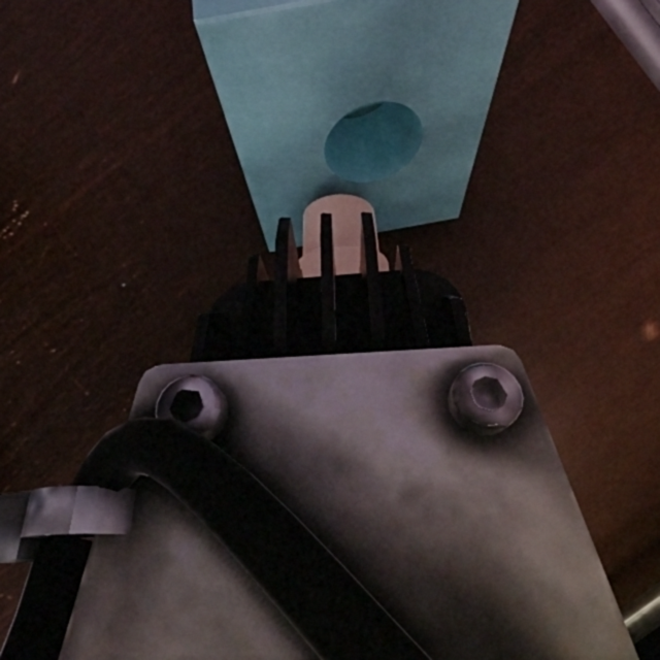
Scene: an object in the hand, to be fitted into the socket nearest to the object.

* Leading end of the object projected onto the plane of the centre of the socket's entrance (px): (334, 193)
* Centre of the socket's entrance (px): (373, 145)
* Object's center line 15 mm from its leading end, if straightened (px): (346, 248)
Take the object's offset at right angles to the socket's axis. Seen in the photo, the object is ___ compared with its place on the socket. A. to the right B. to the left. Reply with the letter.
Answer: B
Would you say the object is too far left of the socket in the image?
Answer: Yes
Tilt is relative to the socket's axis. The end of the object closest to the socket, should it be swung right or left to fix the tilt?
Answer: It should be swung left.
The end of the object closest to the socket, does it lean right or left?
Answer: It leans right.
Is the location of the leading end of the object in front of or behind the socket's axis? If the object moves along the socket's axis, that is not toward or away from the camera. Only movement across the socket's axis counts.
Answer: Behind
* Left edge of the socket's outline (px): (325, 160)
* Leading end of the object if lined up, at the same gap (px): (379, 166)
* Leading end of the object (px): (338, 213)
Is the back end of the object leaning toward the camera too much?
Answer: No
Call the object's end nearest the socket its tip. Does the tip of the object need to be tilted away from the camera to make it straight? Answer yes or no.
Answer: yes
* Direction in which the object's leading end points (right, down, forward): [-0.04, -0.95, 0.31]
